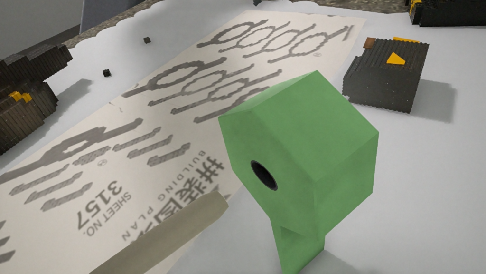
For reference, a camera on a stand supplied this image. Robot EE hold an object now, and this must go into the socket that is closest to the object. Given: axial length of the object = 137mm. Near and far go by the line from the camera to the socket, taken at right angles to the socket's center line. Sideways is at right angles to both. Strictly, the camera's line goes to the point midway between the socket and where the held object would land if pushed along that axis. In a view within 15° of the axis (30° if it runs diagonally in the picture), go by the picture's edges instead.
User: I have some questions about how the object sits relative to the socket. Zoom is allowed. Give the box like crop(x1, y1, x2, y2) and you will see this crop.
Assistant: crop(110, 64, 320, 274)
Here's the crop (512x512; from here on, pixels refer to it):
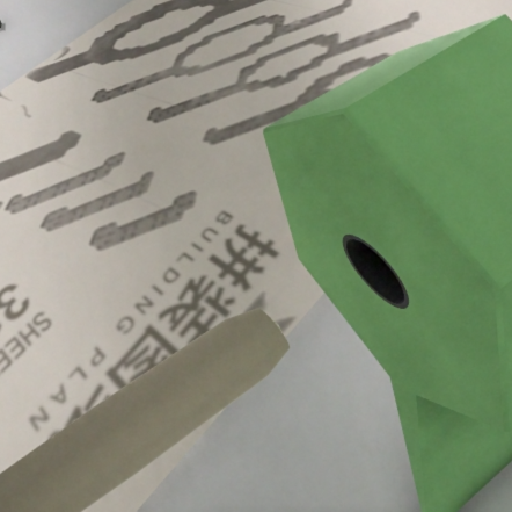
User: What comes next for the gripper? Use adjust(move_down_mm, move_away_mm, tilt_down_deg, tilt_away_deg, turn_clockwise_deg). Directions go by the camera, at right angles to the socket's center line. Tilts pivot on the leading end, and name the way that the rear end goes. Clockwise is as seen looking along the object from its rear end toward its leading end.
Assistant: adjust(1.8, -5.7, 0, -1, 0)
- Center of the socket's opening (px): (374, 271)
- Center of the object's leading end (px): (278, 324)
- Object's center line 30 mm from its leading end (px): (102, 449)
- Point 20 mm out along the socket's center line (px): (268, 346)
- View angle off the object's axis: 77°
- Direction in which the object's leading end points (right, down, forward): [0.78, -0.50, 0.38]
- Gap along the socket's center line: 0.0156 m
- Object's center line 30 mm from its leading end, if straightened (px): (101, 448)
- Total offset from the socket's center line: 0.0059 m
